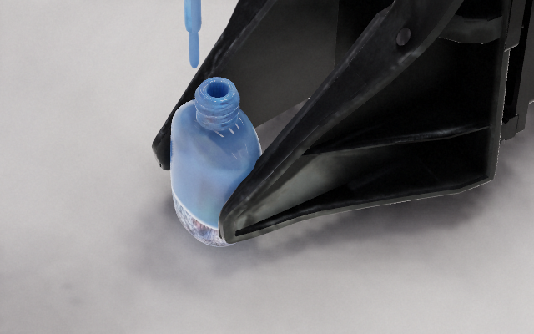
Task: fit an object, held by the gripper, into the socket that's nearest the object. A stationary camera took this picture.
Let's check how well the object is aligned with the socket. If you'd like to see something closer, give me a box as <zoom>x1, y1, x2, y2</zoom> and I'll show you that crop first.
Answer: <zoom>120, 0, 280, 160</zoom>
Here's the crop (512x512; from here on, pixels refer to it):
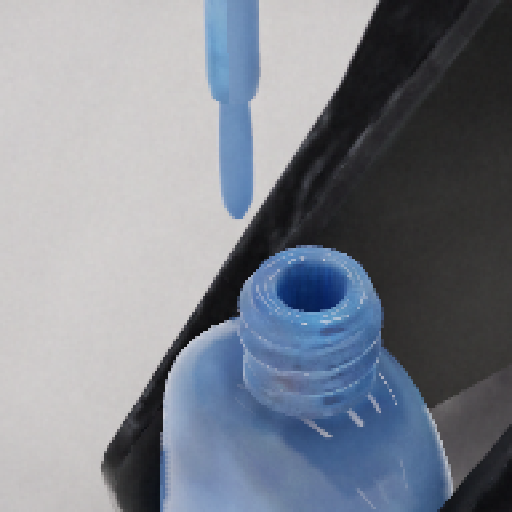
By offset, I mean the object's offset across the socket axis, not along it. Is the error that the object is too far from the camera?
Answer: Yes
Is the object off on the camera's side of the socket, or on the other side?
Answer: the other side
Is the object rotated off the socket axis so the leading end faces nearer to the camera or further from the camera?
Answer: Nearer
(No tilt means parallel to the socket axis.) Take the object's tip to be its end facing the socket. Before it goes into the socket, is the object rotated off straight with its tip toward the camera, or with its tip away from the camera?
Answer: It's rotated with its tip toward the camera.
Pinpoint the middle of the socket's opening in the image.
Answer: [311, 286]
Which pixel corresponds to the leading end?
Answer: [237, 214]
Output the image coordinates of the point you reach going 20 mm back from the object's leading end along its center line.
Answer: [231, 30]
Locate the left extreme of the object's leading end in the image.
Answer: [222, 214]
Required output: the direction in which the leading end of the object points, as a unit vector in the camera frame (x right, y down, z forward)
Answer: [0.00, 0.77, 0.64]
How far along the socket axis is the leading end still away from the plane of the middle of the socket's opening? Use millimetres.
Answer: 2 mm
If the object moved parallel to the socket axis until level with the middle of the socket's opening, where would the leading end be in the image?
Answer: [237, 230]
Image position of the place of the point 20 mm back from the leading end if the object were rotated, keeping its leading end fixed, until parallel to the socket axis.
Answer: [239, 42]
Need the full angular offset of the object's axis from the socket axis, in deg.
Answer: 5 degrees
